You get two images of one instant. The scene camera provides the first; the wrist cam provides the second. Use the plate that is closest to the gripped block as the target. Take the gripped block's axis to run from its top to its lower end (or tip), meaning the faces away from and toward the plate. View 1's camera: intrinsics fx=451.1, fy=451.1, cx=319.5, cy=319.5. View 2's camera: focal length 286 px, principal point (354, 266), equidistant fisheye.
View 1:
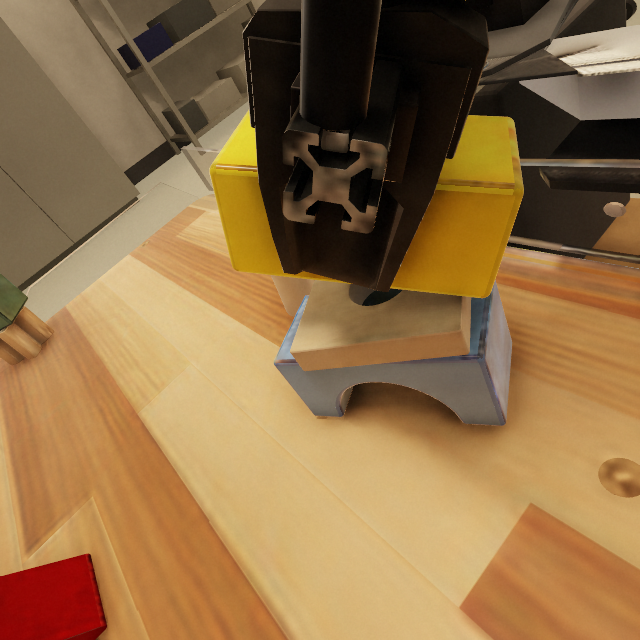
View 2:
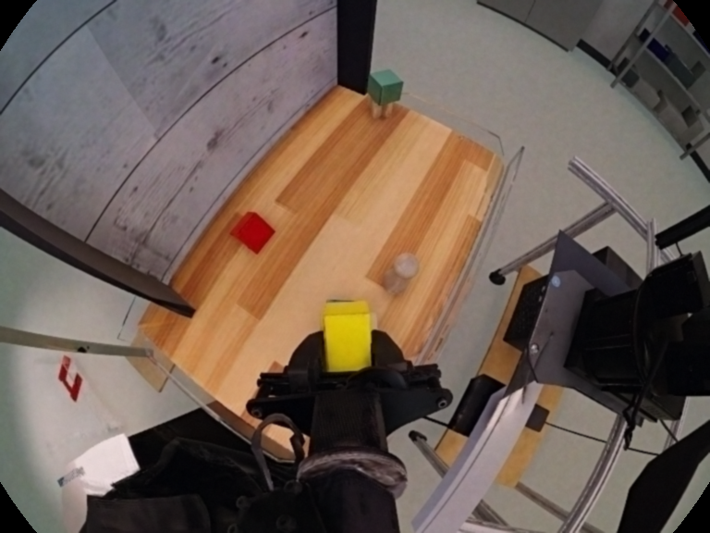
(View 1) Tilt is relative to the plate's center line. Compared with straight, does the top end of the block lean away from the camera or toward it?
toward

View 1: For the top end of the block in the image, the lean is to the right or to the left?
right

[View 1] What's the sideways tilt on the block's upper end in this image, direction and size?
Right, 21°

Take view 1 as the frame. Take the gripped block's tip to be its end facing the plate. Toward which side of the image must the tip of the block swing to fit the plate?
Right

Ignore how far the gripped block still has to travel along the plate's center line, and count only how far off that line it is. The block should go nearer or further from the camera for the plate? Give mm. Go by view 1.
Further, 0.8 mm.

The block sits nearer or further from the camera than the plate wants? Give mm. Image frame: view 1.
Nearer, 0.8 mm.

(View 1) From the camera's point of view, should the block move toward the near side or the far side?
Toward the far side.
